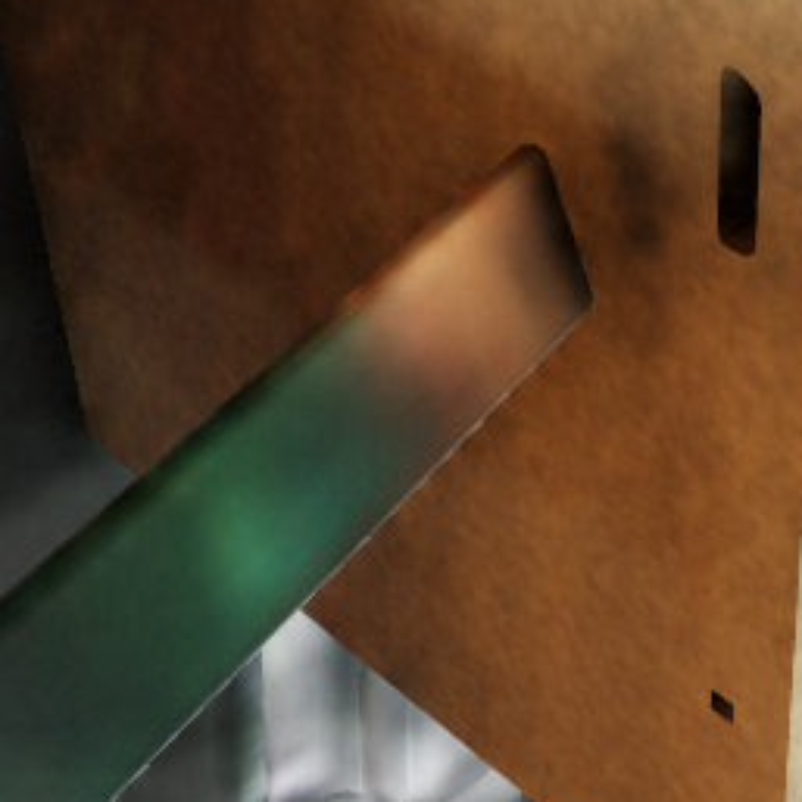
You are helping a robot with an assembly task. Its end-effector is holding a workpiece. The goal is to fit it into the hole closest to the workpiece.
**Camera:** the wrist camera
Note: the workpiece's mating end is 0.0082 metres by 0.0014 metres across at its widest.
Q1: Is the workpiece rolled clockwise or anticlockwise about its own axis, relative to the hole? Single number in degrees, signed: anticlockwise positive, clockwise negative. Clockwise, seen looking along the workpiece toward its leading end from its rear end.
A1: 22.0
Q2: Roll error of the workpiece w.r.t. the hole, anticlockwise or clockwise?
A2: anticlockwise
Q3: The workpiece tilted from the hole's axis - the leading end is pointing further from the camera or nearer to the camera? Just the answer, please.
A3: further
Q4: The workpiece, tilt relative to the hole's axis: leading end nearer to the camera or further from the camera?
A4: further
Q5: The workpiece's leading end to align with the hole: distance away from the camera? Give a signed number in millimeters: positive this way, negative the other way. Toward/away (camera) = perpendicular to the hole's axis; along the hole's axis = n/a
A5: -8
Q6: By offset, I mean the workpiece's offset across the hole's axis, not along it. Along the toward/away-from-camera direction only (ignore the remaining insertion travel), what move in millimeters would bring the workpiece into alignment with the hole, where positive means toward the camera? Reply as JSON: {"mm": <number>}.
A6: {"mm": 8}
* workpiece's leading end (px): [567, 220]
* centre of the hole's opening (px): [738, 165]
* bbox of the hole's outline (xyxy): [717, 68, 760, 255]
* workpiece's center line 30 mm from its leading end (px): [87, 691]
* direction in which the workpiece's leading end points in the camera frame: [0.47, -0.51, 0.72]
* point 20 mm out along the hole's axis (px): [346, 423]
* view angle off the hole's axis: 53.2°
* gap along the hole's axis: 3 mm
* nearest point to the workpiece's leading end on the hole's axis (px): [691, 196]
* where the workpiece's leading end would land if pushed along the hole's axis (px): [612, 191]
